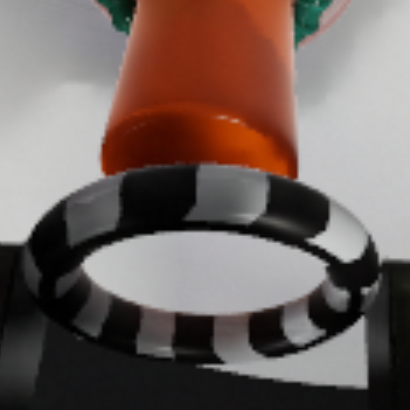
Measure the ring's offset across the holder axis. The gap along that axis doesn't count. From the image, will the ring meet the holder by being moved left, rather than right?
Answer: Yes

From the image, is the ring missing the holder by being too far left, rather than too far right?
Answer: No

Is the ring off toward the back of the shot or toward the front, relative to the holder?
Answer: Toward the front
